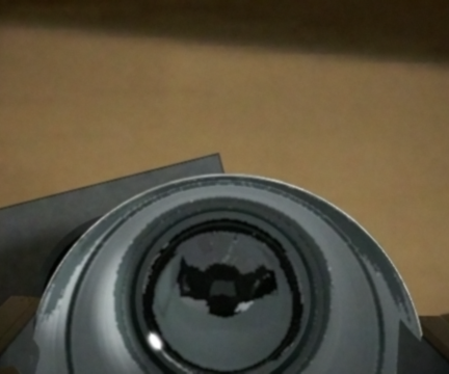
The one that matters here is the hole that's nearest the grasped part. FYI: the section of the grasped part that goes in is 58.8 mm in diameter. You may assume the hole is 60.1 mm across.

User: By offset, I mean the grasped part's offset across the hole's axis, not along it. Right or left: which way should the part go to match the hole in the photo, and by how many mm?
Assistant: Left, 31.2 mm
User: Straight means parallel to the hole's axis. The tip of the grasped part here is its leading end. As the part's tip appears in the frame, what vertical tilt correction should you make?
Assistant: Tip tilted down
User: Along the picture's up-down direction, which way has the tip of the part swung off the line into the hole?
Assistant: Upward
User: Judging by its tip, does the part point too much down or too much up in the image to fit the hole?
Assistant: up
